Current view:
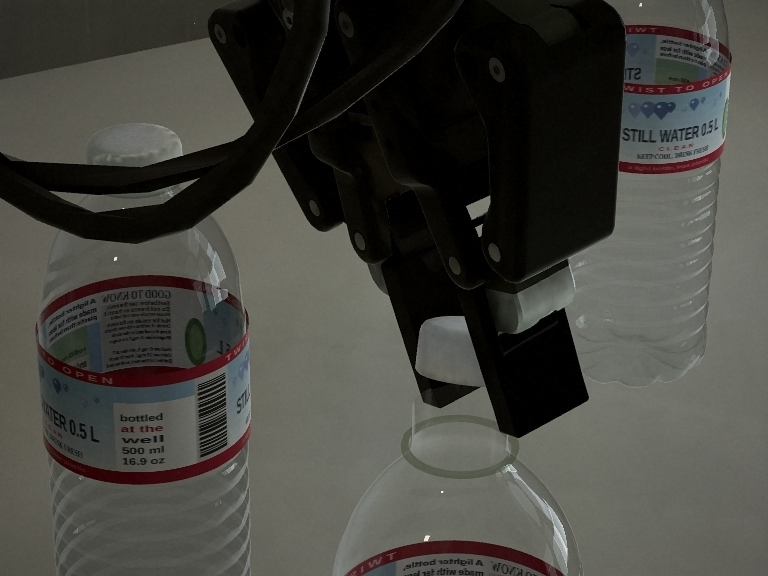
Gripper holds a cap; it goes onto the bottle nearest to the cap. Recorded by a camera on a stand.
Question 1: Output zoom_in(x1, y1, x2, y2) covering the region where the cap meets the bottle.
zoom_in(360, 270, 610, 520)
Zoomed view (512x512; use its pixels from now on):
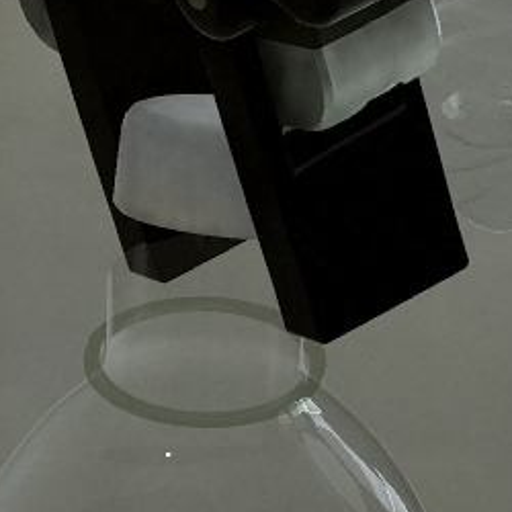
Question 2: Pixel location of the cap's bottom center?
(238, 215)
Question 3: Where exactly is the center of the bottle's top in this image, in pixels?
(206, 281)
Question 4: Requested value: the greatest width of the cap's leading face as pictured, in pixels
253
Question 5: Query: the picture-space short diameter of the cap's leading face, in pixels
46
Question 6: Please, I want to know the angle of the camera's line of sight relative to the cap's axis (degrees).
79.5
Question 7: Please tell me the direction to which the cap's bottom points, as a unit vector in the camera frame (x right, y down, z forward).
[-0.08, 0.99, 0.15]
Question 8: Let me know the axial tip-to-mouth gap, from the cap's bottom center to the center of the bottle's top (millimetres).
8.2
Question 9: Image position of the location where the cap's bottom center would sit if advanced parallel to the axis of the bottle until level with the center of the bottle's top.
(237, 278)
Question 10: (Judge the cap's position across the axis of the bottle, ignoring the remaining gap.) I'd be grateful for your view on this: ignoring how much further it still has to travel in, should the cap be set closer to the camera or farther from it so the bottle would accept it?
closer
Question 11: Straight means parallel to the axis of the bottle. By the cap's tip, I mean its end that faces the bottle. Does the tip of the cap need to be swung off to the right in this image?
Yes.
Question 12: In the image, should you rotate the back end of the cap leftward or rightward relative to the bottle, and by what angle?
Leftward, 3.3°
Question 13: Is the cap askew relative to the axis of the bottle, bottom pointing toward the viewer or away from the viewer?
Toward
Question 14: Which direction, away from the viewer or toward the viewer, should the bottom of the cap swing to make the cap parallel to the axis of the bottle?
Away
